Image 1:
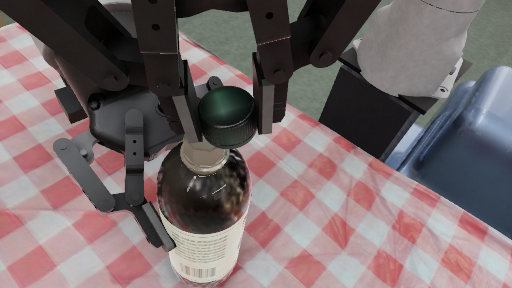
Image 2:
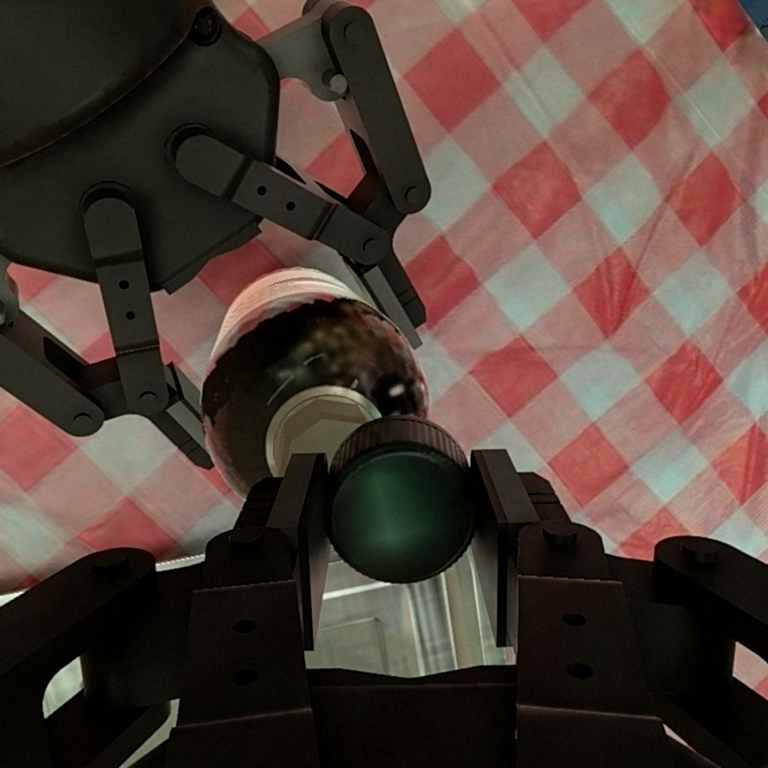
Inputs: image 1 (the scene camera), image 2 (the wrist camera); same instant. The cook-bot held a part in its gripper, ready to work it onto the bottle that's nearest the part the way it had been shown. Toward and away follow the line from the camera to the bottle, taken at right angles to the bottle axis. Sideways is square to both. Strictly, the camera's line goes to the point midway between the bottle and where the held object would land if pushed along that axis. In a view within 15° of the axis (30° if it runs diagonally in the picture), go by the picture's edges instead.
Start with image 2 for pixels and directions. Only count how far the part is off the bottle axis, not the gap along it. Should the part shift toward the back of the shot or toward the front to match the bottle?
Toward the front

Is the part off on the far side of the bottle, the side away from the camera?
Yes

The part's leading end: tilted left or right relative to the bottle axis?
Right

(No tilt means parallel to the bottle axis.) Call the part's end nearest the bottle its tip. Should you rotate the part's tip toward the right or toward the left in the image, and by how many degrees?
Toward the left, 10°
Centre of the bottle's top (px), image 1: (205, 134)
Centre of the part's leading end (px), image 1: (229, 126)
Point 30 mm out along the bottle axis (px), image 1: (206, 94)
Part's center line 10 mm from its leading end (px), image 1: (228, 114)
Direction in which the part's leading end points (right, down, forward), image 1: [0.02, 0.56, 0.83]
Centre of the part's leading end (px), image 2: (399, 482)
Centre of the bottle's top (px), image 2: (334, 466)
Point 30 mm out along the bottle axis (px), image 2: (350, 517)
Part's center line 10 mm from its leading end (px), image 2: (400, 501)
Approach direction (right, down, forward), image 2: [-0.16, -0.20, 0.97]
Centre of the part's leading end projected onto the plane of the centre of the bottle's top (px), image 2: (392, 469)
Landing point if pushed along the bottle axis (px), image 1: (228, 136)
